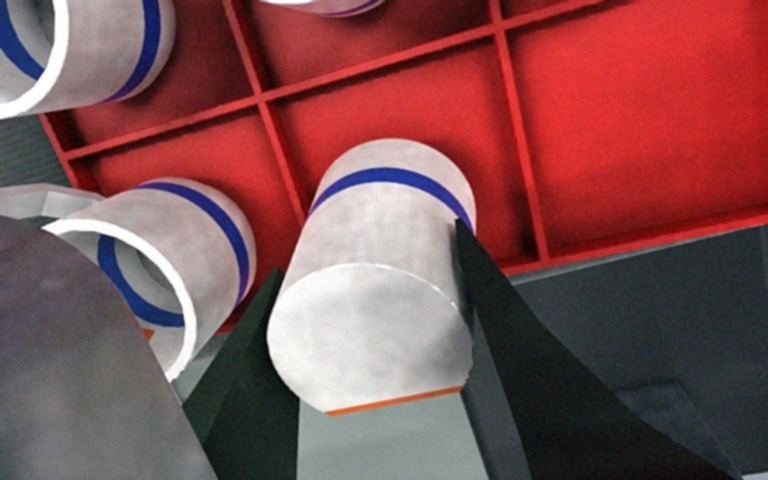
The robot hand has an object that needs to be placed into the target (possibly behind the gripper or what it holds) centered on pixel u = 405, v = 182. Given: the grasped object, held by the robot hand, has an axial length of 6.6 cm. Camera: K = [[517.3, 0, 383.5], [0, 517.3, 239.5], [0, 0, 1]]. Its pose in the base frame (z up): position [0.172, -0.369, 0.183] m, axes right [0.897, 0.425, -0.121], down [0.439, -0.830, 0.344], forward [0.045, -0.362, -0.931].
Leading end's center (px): (394, 216)
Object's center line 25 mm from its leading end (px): (386, 255)
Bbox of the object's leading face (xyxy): [315, 138, 475, 283]
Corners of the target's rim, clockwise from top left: (264, 100), (495, 31), (541, 261), (334, 303)
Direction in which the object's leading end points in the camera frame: [0.10, -0.48, 0.87]
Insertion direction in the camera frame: [0.12, -0.34, 0.93]
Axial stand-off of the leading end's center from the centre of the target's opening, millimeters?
Unclear from nearly end-on: roughly 0 to 19 mm. A look from the side would settle it.
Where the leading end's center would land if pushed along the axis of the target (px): (397, 208)
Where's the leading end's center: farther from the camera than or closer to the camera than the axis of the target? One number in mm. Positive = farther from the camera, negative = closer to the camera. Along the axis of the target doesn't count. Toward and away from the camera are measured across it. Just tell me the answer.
9.3
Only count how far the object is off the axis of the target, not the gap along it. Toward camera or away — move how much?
9.3 mm toward the camera.
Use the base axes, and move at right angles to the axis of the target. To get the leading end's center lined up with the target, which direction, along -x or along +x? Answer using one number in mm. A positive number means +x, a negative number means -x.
-1.2
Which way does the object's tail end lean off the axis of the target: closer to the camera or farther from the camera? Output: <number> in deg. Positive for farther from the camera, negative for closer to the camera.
8
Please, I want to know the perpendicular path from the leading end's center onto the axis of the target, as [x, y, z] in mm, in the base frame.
[-1.2, 9.2, 0.0]
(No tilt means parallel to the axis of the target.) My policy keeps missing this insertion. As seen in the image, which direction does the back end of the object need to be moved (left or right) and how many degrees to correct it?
Left, 4 degrees
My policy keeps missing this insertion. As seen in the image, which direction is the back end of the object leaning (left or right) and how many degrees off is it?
Right, 4 degrees
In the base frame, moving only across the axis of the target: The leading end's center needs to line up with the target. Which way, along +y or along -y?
+y
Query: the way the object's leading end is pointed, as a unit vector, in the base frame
[-0.08, 0.12, -0.99]
